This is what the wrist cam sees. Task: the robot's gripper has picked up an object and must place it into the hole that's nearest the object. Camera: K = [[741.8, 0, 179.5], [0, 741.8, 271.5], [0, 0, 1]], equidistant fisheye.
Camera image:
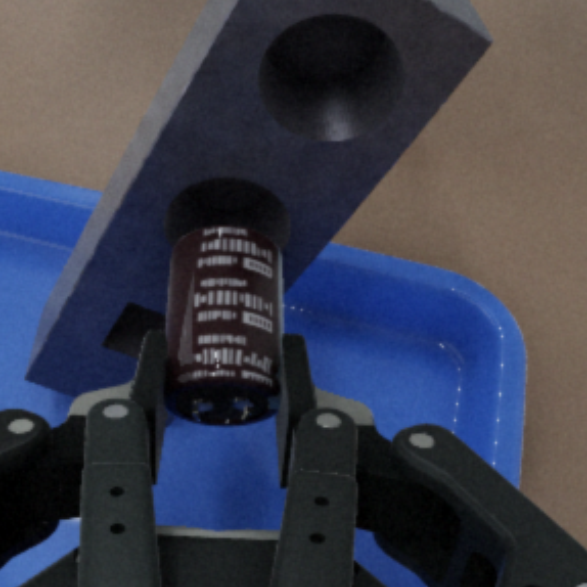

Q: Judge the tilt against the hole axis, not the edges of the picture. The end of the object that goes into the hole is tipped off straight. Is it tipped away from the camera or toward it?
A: toward
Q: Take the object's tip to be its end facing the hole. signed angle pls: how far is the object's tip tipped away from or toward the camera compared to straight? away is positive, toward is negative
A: -12°
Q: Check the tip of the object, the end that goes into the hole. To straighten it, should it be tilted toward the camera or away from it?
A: Away from it
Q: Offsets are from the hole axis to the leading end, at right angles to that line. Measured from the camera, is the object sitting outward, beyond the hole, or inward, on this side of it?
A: Outward
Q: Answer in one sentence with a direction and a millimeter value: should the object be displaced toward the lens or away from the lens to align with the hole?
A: It should be displaced 4.3 mm toward the lens.
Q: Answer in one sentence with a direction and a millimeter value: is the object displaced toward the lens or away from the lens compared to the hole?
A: It is displaced 4.3 mm away from the lens.
